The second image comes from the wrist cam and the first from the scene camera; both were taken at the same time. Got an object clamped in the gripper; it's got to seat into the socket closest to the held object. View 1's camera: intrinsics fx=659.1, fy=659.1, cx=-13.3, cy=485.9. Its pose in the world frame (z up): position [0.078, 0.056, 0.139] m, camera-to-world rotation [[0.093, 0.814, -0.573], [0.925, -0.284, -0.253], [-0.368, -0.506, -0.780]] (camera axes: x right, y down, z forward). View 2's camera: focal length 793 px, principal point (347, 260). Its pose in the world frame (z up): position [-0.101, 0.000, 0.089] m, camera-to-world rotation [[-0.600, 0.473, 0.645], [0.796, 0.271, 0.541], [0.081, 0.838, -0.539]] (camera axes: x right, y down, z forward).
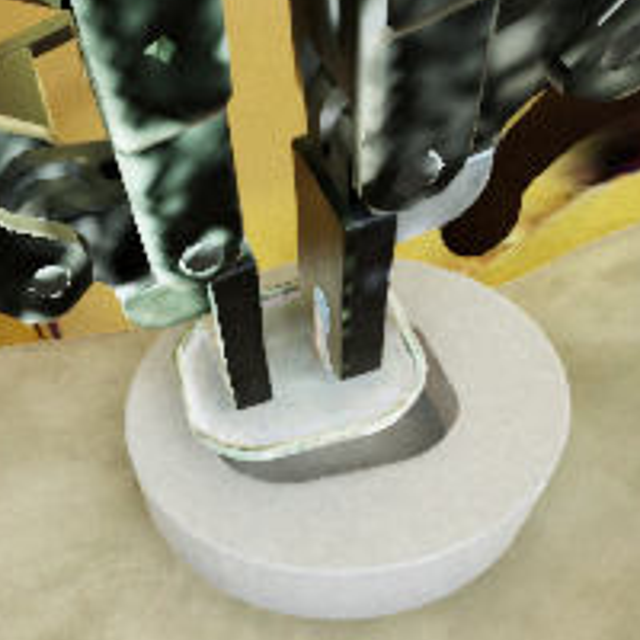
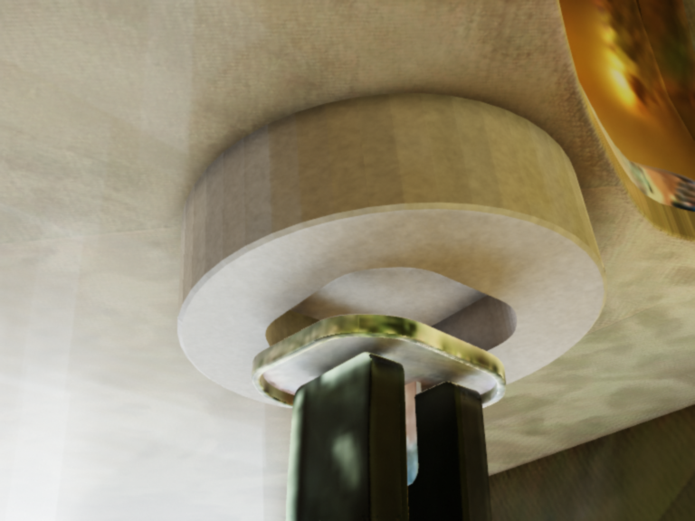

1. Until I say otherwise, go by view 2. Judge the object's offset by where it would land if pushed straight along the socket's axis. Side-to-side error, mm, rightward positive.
-3.1 mm

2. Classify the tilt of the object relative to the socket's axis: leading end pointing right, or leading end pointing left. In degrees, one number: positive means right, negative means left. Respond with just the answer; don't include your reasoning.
+6

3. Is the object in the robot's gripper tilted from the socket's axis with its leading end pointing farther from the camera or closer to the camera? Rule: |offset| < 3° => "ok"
ok

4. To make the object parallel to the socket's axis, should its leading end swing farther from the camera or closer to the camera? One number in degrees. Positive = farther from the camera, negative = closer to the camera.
+1

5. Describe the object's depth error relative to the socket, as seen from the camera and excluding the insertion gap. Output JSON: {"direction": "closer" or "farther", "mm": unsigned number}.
{"direction": "closer", "mm": 4.3}

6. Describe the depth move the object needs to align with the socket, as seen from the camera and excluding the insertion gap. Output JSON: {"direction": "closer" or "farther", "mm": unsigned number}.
{"direction": "farther", "mm": 4.3}

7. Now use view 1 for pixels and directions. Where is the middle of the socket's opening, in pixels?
(318, 393)

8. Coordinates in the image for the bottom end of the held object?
(289, 369)

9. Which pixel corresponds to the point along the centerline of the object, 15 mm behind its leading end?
(285, 320)

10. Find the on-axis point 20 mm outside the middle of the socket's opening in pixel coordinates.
(321, 322)

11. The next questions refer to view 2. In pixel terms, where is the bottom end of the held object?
(379, 369)

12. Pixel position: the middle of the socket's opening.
(392, 333)

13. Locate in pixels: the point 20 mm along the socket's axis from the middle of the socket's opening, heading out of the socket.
(406, 437)

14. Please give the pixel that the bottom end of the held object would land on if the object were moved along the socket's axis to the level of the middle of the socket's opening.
(374, 324)

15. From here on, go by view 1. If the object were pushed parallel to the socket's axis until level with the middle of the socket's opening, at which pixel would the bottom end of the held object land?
(289, 397)

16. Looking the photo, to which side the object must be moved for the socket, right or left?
Right
